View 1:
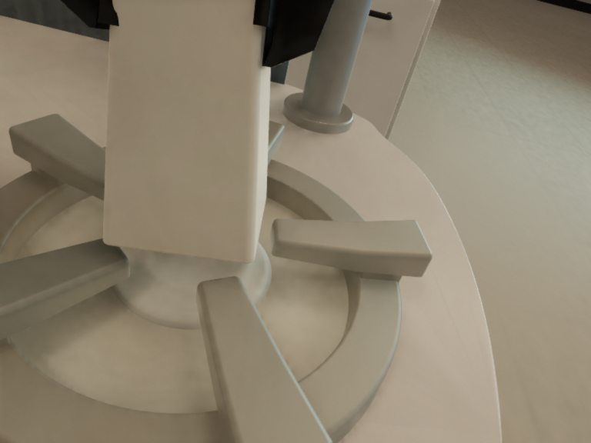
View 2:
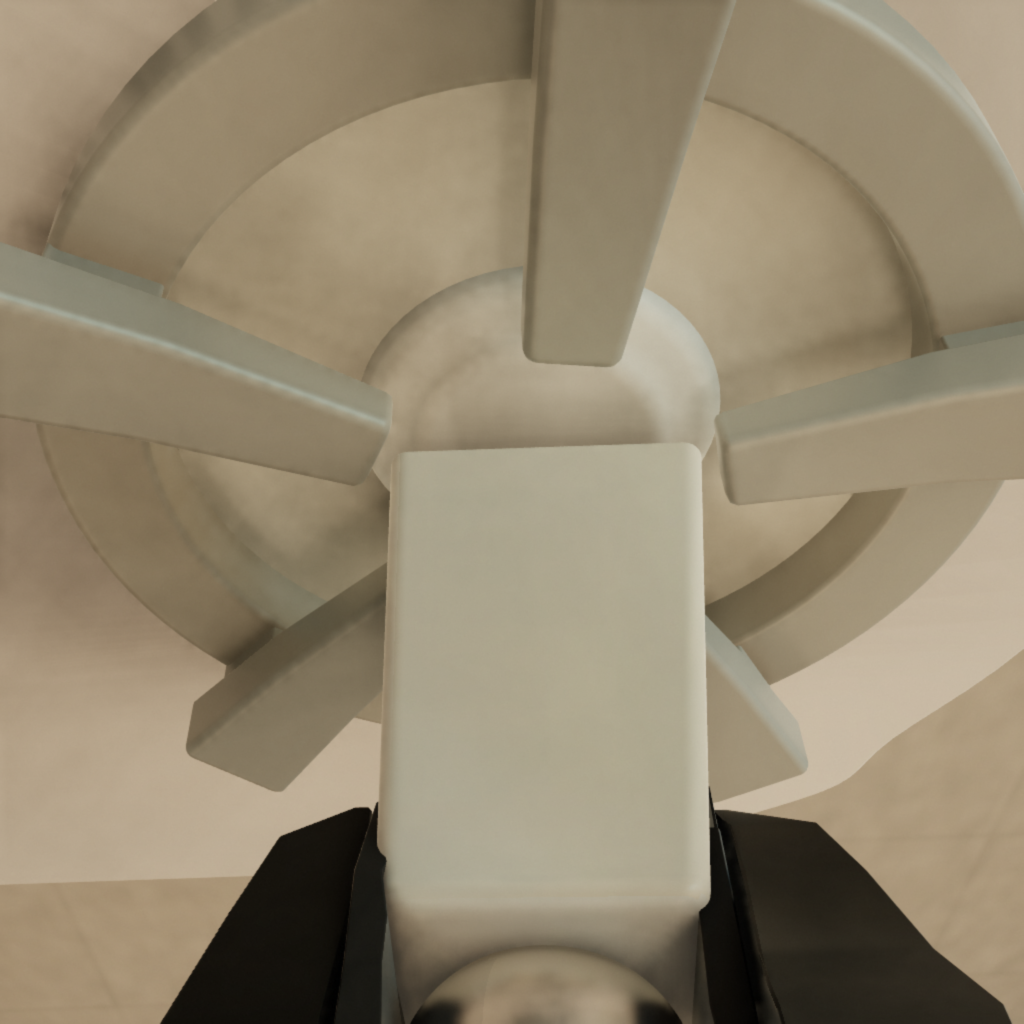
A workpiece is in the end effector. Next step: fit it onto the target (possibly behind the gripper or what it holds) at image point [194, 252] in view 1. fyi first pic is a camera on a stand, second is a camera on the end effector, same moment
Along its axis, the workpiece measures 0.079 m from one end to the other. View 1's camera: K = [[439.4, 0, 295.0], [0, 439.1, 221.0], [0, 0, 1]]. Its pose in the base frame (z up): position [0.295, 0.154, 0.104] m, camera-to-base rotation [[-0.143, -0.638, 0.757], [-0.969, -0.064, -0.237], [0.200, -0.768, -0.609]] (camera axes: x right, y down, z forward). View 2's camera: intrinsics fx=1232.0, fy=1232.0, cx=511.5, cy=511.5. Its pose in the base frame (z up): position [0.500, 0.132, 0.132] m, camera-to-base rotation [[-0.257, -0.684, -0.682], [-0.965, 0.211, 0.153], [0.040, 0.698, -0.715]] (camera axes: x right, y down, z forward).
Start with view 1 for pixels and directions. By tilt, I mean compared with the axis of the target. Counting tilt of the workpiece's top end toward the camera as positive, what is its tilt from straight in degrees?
-8°
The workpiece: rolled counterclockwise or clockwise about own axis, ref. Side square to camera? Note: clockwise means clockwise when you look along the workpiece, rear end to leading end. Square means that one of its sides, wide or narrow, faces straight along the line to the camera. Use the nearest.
Clockwise
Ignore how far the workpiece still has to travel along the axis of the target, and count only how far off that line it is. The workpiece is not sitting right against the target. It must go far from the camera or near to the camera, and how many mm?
Far from the camera, by 4.5 mm.
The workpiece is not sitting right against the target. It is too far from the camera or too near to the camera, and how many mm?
Too near to the camera, by 4.5 mm.
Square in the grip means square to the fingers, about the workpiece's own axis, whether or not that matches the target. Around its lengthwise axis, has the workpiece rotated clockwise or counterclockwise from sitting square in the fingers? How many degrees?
Counterclockwise, 1 deg
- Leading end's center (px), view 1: (194, 217)
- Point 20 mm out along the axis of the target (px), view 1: (199, 199)
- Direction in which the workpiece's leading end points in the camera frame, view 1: [-0.14, 0.85, 0.51]
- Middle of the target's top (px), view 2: (541, 445)
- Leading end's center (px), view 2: (551, 564)
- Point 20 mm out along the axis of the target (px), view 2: (550, 555)
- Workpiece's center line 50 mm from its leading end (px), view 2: (548, 910)
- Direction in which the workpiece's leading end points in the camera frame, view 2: [0.03, -0.61, 0.79]
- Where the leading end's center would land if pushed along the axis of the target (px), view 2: (543, 471)
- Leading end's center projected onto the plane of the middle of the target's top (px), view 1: (191, 262)
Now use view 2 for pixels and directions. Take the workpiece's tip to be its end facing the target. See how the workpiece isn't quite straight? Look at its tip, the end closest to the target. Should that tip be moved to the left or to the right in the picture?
Left
